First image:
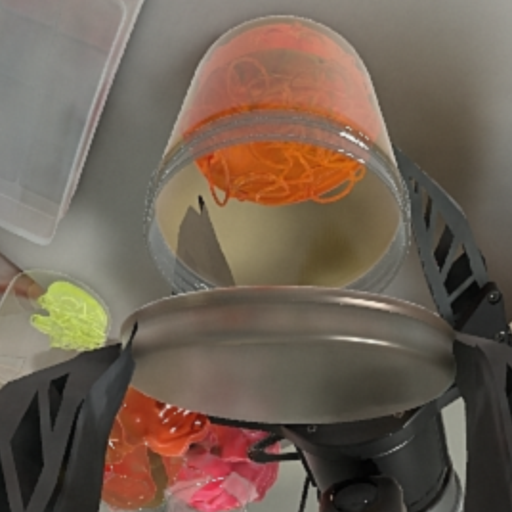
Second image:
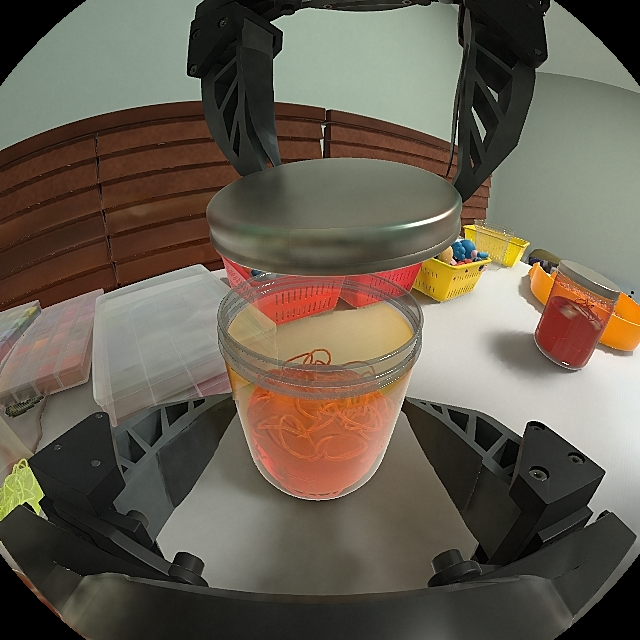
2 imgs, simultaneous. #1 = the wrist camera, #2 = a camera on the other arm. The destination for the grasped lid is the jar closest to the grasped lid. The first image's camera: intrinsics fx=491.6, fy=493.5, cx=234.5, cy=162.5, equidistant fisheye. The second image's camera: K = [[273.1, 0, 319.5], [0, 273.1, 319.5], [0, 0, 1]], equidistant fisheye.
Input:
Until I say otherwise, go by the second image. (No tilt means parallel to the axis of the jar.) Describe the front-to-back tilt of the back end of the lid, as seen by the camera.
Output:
Leaning toward the camera
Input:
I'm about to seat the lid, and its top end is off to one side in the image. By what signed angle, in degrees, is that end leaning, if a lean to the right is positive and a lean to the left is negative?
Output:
-5°
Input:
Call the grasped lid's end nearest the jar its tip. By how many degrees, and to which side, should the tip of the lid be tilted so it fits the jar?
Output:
5° to the left
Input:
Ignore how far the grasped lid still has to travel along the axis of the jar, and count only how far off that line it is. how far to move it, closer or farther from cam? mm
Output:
farther, 2.2 mm
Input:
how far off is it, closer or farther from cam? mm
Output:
closer, 2.2 mm
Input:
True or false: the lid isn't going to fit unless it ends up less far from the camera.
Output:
False
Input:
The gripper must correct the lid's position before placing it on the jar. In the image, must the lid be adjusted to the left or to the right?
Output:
To the left
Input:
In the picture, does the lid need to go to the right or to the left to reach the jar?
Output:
It needs to go to the left.
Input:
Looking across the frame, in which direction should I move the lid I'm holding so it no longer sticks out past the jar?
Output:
To the left.
